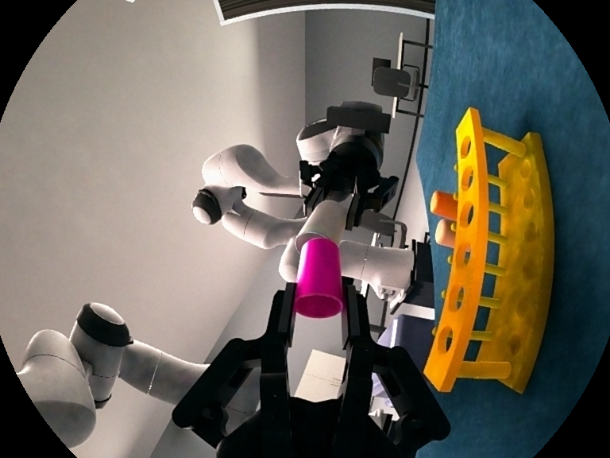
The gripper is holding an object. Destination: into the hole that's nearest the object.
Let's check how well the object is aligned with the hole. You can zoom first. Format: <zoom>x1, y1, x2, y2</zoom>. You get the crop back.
<zoom>250, 180, 400, 330</zoom>
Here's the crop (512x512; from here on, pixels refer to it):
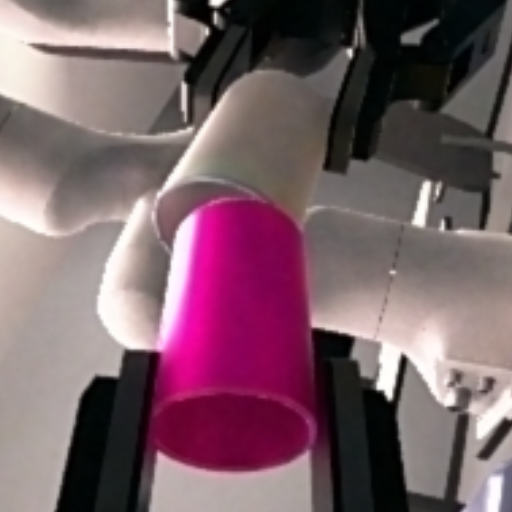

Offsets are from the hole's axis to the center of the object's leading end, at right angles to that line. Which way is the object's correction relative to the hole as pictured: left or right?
Left

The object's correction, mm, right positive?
-4.3 mm

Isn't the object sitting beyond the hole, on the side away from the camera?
No

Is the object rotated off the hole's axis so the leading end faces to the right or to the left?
left

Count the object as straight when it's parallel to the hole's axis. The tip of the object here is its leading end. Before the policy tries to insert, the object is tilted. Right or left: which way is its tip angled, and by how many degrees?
Left, 15 degrees
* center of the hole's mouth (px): (221, 234)
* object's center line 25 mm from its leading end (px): (237, 321)
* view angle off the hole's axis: 48 degrees
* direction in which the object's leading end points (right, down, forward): [0.07, -0.65, 0.75]
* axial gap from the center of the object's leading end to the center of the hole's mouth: 3.8 mm
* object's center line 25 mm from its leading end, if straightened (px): (206, 316)
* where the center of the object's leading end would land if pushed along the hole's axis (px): (245, 225)
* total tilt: 15 degrees
